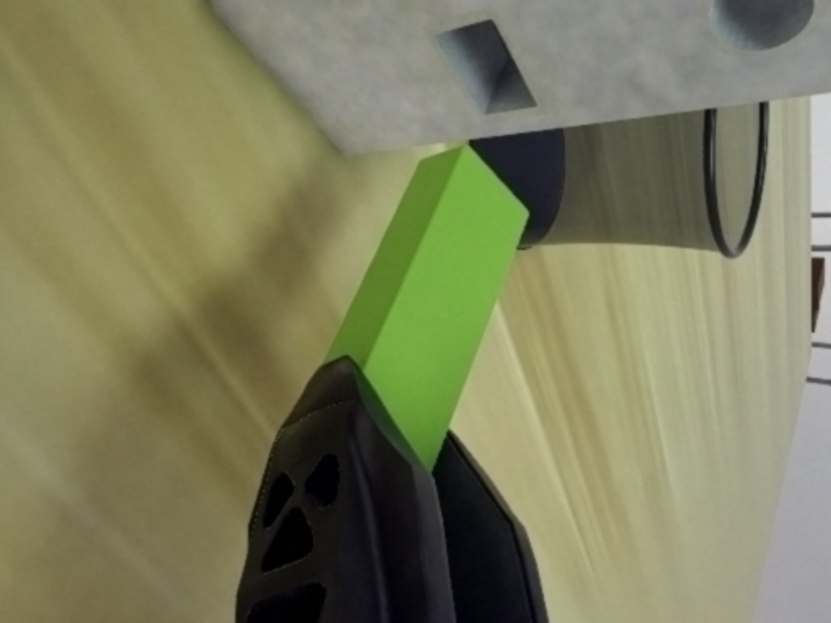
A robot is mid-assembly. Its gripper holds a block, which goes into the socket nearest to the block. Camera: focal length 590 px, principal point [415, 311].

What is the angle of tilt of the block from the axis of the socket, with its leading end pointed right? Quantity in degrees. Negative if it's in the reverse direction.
0
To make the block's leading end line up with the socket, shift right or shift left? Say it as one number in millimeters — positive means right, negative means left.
-7.8
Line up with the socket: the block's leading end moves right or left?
left
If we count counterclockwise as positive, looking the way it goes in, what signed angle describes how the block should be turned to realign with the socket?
-11°
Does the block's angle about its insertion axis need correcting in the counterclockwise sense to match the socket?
No.
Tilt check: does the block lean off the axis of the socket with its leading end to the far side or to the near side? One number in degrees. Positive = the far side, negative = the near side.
1
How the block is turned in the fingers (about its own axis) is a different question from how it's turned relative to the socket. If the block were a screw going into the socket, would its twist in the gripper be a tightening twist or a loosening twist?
It would be a loosening twist of 12 degrees.
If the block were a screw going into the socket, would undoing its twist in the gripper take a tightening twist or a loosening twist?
It would take a tightening twist of 12 degrees.
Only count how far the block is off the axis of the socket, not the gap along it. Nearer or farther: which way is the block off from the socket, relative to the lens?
Farther
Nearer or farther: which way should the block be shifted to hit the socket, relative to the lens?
Nearer
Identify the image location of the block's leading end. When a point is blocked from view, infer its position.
[476, 185]
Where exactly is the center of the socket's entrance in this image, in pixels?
[486, 71]
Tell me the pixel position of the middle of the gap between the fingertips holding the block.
[384, 388]
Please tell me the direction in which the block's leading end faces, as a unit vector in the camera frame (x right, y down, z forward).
[0.37, -0.86, 0.35]
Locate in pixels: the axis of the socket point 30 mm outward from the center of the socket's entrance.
[440, 177]
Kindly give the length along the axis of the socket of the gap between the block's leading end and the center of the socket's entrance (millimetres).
24.7 mm
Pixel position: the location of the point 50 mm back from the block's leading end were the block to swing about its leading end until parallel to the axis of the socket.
[389, 392]
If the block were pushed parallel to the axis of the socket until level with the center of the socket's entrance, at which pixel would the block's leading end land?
[511, 101]
